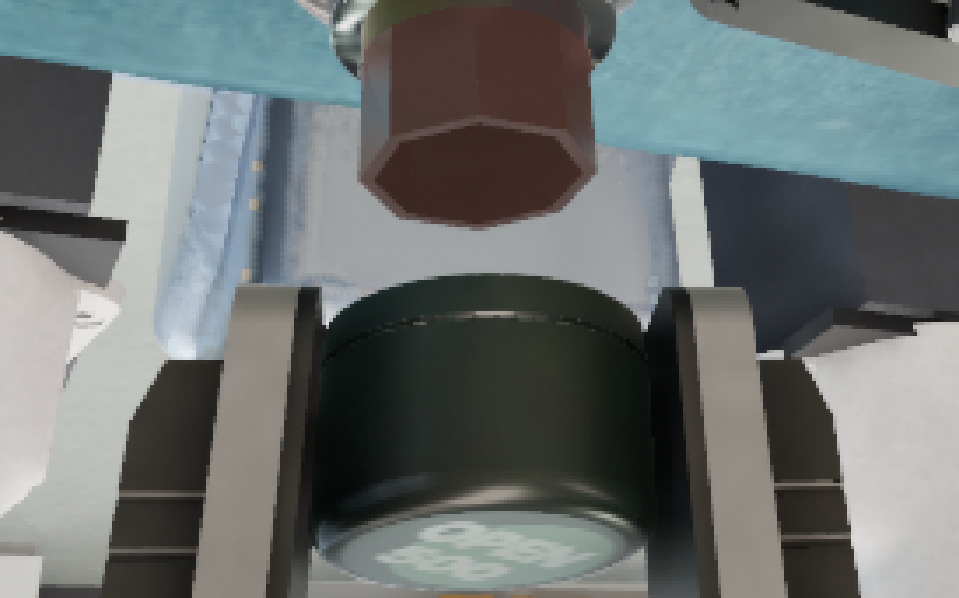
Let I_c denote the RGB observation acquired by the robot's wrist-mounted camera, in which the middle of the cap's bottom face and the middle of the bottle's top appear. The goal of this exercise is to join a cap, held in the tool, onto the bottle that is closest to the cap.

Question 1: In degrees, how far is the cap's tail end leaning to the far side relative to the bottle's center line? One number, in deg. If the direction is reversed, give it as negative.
0
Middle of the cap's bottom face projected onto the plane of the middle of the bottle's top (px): (480, 152)
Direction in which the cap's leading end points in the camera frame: [-0.06, -0.80, 0.60]

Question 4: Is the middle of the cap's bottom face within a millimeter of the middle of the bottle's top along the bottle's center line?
No
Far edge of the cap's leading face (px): (485, 397)

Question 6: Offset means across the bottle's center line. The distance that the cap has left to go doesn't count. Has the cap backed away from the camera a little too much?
No

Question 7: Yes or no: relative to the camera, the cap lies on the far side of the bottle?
No

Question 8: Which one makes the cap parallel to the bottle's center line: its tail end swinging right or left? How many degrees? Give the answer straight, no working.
1° right
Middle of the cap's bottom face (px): (484, 340)
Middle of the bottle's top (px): (478, 177)
